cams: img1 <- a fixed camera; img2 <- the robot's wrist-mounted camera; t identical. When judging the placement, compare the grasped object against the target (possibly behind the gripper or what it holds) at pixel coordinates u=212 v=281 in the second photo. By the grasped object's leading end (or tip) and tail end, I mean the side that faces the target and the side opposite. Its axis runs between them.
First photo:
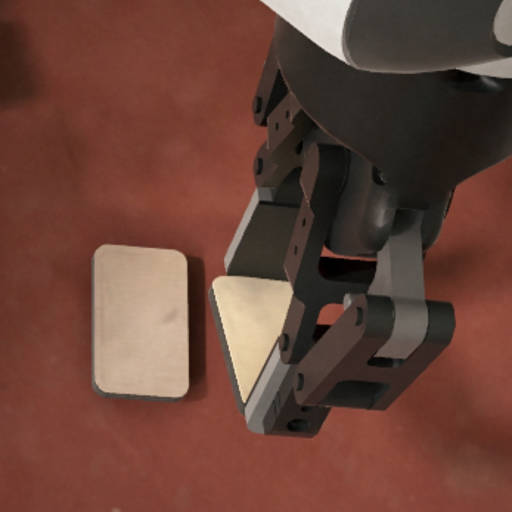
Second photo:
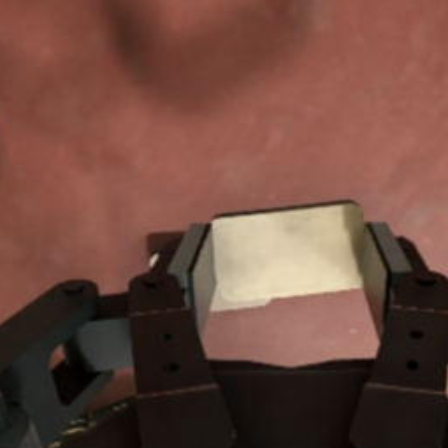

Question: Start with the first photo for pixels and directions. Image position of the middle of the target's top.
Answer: (141, 320)

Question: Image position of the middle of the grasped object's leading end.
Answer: (267, 352)

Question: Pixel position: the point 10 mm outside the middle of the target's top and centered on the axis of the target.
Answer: (149, 307)

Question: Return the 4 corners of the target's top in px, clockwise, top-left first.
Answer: (94, 242), (188, 249), (190, 398), (94, 392)

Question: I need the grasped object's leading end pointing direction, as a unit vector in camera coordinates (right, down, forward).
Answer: [-0.34, 0.61, 0.72]

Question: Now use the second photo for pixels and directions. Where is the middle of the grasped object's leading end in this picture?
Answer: (288, 249)

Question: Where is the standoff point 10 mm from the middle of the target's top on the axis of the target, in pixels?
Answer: (216, 295)

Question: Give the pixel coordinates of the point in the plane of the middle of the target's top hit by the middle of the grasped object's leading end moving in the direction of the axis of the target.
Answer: (264, 208)

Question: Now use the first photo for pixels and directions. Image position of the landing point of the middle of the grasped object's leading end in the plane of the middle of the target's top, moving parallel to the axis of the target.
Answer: (238, 392)

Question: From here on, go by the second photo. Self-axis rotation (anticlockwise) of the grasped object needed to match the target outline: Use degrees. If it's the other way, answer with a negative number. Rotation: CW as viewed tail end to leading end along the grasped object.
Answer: -7.2

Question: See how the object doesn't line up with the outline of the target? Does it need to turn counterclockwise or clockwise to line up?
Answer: clockwise

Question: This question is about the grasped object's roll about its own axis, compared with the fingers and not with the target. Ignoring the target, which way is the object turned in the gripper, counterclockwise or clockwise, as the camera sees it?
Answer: It's turned counterclockwise in the gripper.

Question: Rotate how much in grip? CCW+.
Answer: -6.4°

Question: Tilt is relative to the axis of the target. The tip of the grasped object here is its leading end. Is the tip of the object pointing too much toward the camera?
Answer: No

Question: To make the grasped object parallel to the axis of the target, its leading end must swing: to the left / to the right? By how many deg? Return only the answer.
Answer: left, 13.1°

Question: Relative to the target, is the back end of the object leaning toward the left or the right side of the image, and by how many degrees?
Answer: Toward the left side, 13.1 degrees

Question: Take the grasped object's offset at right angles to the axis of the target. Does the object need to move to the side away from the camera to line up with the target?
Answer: Yes

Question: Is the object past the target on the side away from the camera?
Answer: No

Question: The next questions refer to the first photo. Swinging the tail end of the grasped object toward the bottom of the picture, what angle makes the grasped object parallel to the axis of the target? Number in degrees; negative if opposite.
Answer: +15.7
